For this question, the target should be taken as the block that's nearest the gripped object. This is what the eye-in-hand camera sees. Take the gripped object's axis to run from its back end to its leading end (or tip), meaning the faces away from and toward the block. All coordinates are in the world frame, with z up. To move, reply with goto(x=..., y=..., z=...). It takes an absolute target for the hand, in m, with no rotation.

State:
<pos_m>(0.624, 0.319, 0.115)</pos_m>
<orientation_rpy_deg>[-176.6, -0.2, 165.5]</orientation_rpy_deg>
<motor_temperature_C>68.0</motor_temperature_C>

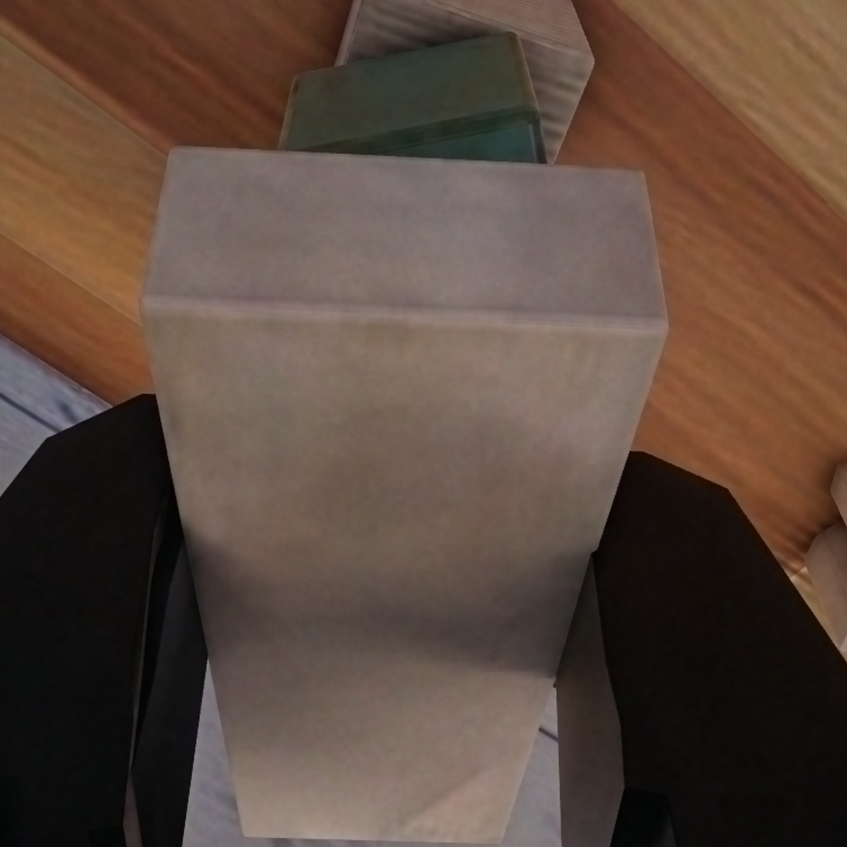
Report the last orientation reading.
[-176.6, -0.2, 165.5]
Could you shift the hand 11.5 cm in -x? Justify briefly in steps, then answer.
Now at (0.624, 0.319, 0.115)
Move by (-0.115, 0.000, 0.000)
x: 0.624 - 0.115 = 0.509
y: 0.319 + 0.000 = 0.319
z: 0.115 + 0.000 = 0.115
Answer: goto(x=0.509, y=0.319, z=0.115)
